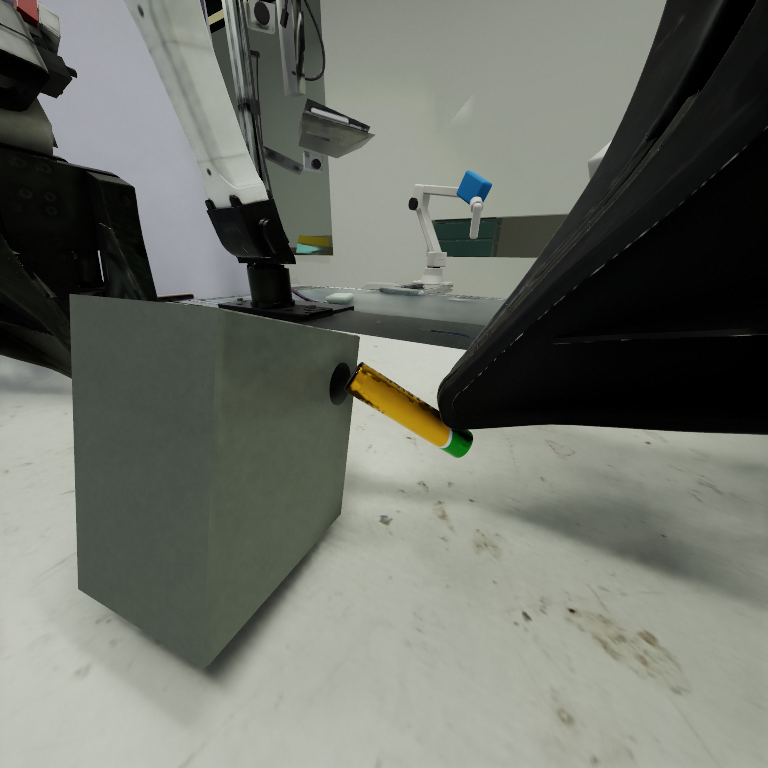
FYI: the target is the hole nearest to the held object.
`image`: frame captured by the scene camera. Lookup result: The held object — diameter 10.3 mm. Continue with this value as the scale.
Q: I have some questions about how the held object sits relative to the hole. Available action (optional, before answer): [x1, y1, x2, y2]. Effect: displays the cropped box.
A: [290, 300, 470, 480]
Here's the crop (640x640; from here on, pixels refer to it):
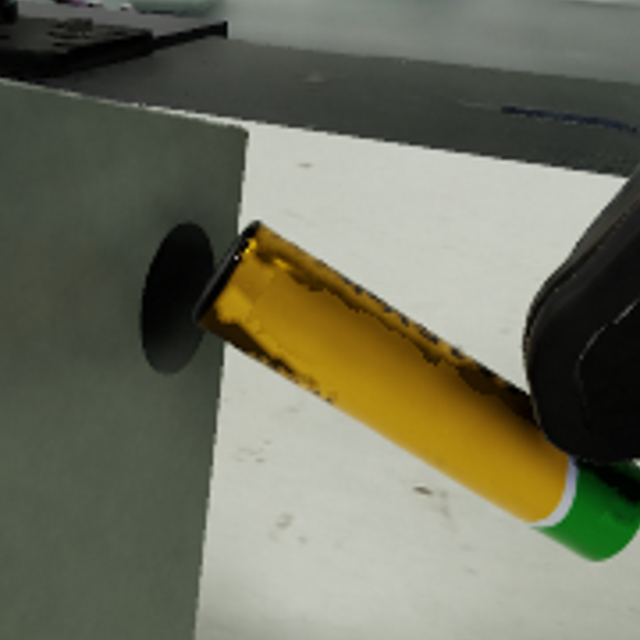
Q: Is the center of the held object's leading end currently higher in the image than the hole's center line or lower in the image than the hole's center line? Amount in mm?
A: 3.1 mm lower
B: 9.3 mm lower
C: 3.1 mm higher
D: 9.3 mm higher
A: C
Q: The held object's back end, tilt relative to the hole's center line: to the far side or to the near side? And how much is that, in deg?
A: 30 deg to the far side
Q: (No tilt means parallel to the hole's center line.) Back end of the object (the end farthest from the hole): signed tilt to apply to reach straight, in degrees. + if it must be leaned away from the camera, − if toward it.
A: -30°
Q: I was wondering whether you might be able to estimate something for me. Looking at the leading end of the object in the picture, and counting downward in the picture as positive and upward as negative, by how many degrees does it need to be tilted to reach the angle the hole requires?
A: +22°
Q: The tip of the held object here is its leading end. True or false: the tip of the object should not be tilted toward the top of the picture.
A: True
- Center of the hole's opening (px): (180, 299)
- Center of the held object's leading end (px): (220, 268)
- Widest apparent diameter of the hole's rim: 155 px
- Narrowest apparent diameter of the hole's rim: 70 px
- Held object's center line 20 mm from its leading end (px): (414, 389)
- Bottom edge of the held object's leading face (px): (188, 320)
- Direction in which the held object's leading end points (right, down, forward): [-0.83, -0.53, -0.19]
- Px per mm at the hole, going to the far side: 5.4
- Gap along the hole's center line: 2.7 mm
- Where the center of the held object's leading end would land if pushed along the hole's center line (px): (191, 263)
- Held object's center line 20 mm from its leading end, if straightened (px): (454, 306)
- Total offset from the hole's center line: 3.2 mm
